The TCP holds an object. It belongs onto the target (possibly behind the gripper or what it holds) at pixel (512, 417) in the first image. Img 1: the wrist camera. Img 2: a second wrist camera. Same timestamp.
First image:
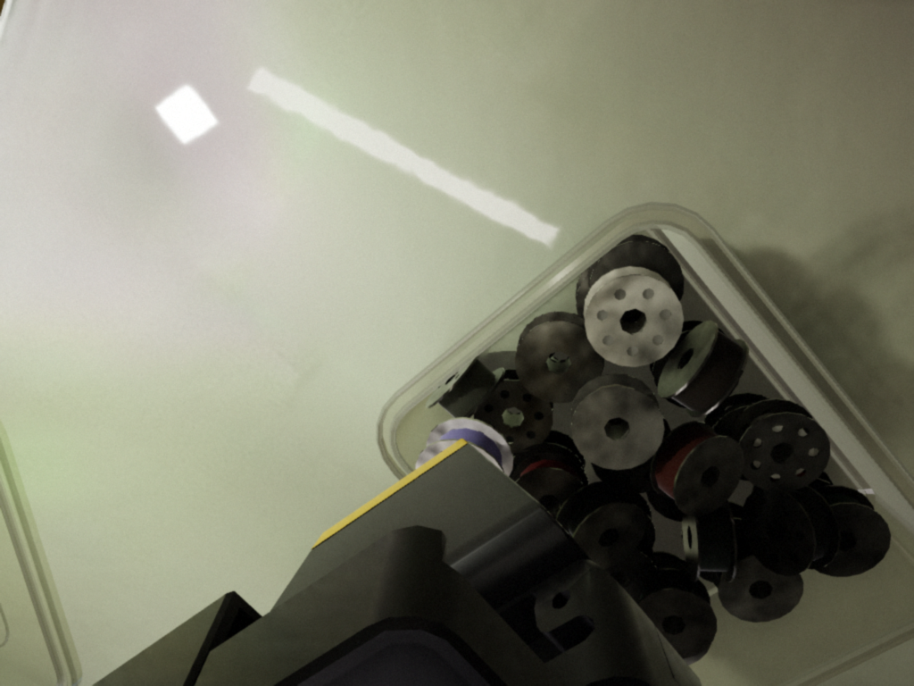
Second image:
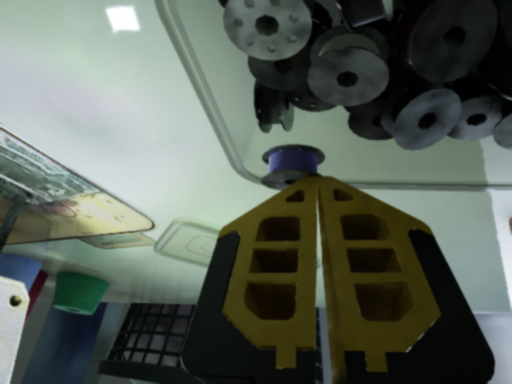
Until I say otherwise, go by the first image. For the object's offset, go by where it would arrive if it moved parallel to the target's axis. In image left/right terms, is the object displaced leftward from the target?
Yes
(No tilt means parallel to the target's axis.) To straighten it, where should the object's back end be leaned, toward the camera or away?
It should be leaned toward the camera.
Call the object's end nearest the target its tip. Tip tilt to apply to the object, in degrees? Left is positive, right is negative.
+5°
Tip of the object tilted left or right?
Right
